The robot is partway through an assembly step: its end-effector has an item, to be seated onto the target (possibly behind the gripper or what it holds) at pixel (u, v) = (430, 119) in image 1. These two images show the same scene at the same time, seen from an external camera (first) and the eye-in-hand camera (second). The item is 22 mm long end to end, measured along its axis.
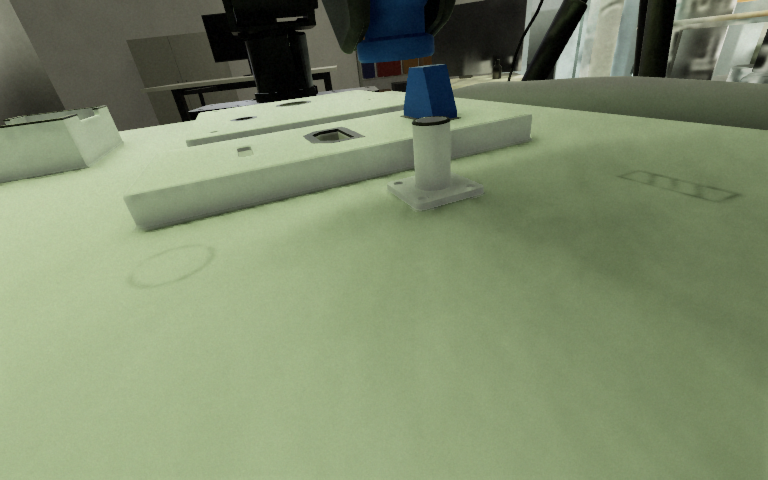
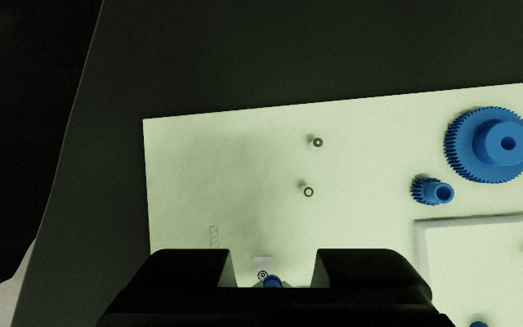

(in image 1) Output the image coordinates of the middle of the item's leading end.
(396, 58)
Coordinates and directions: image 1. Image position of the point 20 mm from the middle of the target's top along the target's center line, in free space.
(427, 9)
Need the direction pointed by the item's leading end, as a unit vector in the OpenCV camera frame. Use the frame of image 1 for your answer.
[0.10, 0.86, 0.50]
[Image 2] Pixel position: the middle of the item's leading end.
(272, 284)
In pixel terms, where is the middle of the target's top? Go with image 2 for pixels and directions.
(262, 276)
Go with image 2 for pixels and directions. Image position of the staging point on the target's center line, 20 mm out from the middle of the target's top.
(261, 291)
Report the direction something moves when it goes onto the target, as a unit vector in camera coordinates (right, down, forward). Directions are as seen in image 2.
[0.05, 0.03, 1.00]
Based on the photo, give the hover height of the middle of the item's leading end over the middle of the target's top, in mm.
12.4 mm
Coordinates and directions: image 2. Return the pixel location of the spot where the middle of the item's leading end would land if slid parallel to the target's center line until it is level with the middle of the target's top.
(272, 275)
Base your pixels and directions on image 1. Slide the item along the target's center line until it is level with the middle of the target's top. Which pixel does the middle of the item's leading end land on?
(401, 124)
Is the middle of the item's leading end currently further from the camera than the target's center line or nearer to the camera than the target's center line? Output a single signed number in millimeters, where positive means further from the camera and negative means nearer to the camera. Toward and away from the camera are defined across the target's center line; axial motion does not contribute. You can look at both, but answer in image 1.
-3.4
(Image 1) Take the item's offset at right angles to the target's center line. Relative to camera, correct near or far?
Far
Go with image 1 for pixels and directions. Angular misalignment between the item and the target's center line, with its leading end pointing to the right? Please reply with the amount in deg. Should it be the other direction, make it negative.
0
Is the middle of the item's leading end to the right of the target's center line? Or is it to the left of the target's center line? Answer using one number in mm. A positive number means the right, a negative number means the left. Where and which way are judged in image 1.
-6.4
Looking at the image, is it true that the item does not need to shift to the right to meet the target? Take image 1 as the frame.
No
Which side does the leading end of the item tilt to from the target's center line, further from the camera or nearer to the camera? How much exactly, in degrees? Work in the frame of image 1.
Further, 2°
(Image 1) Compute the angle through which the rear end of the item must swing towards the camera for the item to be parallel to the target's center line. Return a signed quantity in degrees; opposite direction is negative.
-2
